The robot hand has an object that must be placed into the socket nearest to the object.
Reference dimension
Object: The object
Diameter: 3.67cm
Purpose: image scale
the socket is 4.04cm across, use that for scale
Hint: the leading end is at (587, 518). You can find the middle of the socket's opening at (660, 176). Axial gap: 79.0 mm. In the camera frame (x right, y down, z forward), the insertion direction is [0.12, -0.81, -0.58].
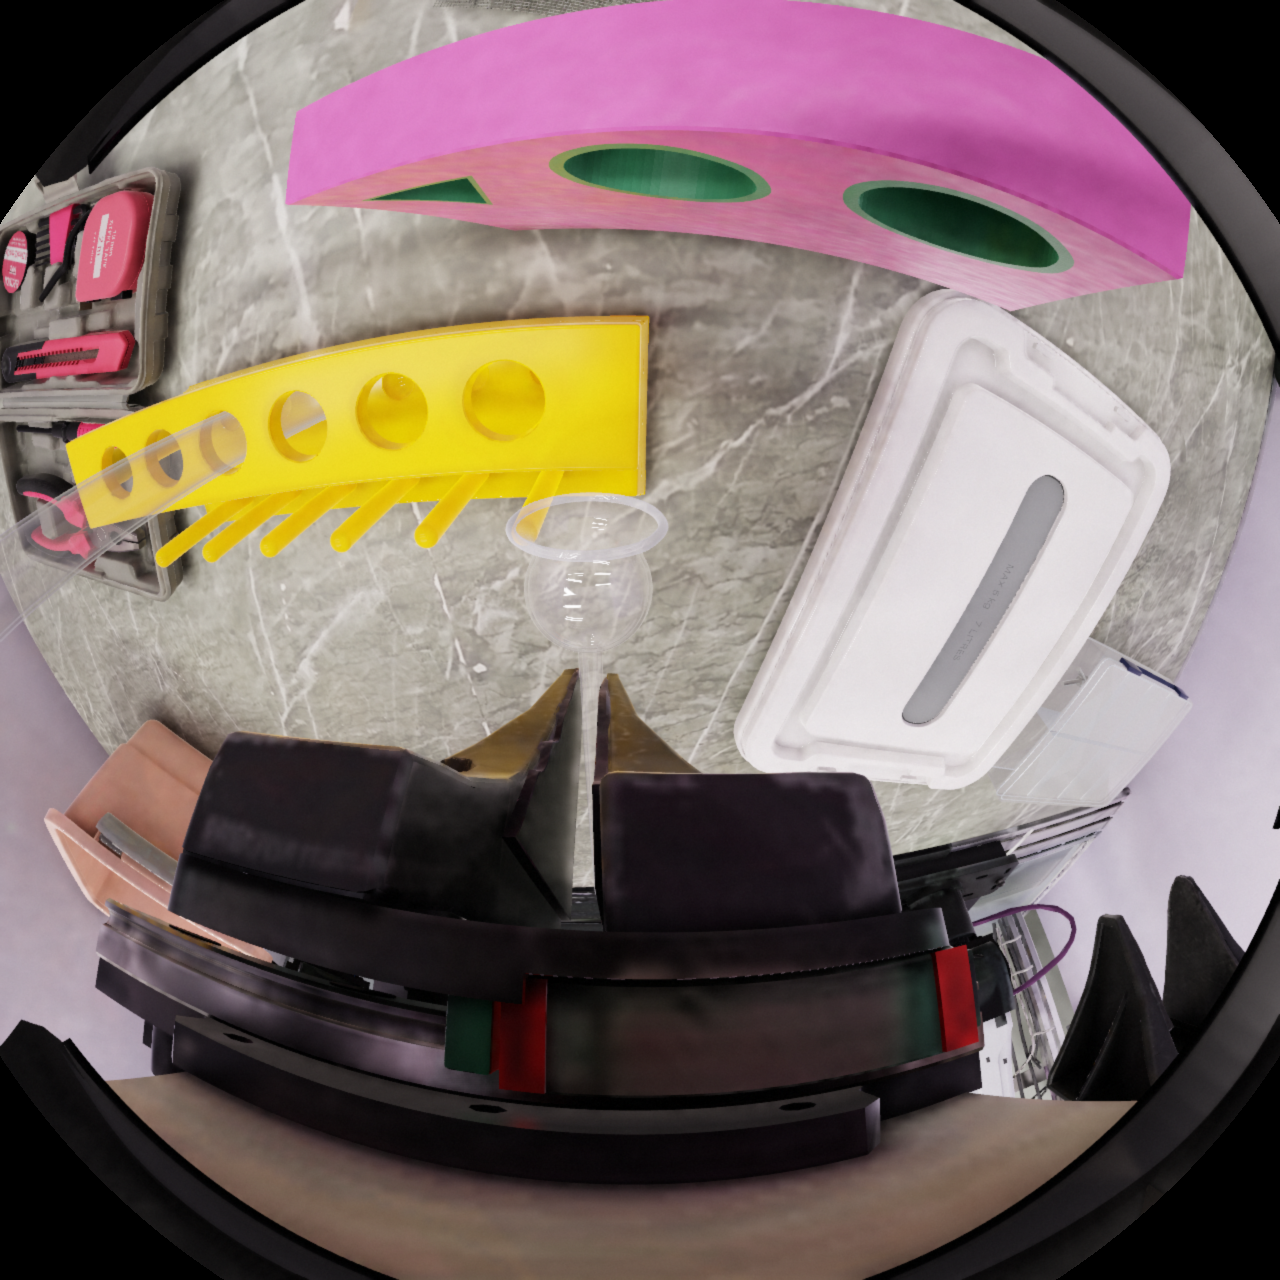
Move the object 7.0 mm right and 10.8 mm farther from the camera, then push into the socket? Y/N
No. Tilt the object's back end 5 deg left, pivoting on its leading end. Then make that move, and guide it straight in.
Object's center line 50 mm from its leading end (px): (591, 687)
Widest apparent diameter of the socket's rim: 194 px
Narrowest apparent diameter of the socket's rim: 45 px
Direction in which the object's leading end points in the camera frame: [0.03, -0.81, -0.58]
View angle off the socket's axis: 75 deg
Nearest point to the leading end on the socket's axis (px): (618, 504)
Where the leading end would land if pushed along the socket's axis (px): (627, 159)
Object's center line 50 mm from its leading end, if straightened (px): (575, 686)
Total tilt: 5 deg
